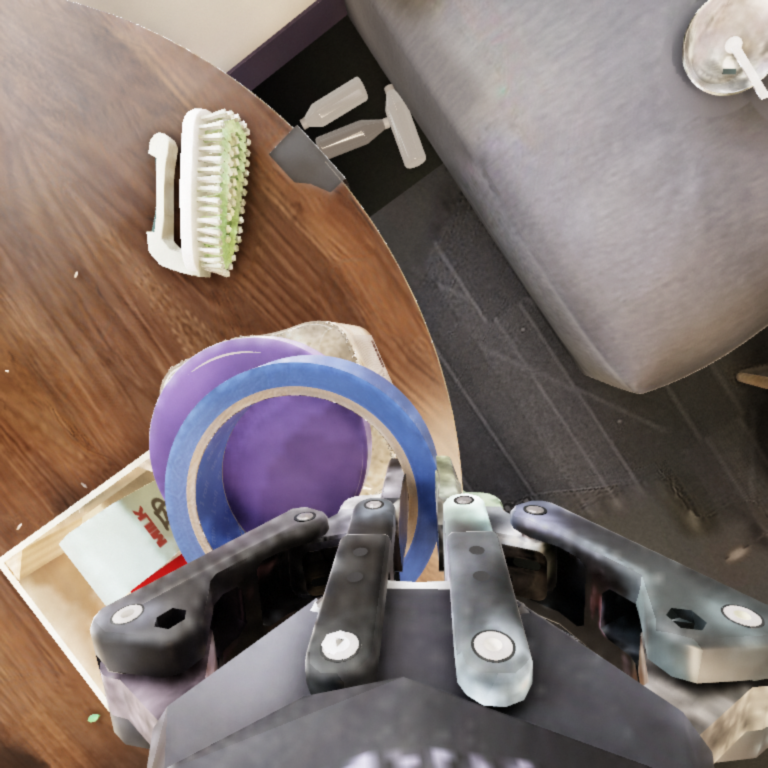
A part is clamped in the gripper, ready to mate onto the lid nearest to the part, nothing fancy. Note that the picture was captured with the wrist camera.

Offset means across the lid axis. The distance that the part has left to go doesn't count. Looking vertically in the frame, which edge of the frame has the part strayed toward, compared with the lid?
The bottom edge

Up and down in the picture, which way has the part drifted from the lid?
Down

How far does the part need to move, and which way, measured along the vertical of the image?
9 mm toward the top

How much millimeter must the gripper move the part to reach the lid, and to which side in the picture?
26 mm to the left

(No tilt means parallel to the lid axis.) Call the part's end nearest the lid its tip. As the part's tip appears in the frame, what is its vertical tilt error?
Tip tilted up

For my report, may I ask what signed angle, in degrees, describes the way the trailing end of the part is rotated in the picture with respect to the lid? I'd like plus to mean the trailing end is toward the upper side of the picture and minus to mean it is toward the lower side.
-4°
